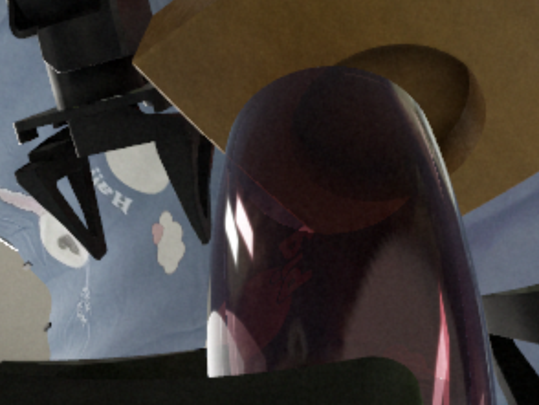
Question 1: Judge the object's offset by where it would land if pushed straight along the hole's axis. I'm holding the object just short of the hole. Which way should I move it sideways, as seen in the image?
Right.

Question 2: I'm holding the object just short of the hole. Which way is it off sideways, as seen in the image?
Left.

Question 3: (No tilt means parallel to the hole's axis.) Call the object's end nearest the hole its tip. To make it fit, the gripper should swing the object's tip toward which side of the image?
Left

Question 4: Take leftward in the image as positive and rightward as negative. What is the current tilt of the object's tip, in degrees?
-1.5°

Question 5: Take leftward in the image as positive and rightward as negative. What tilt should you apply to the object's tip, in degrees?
1.5°

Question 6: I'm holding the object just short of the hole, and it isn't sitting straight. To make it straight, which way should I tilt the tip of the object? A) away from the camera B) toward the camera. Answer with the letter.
B

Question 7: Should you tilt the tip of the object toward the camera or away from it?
toward

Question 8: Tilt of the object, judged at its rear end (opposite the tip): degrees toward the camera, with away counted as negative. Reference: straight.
9.0°
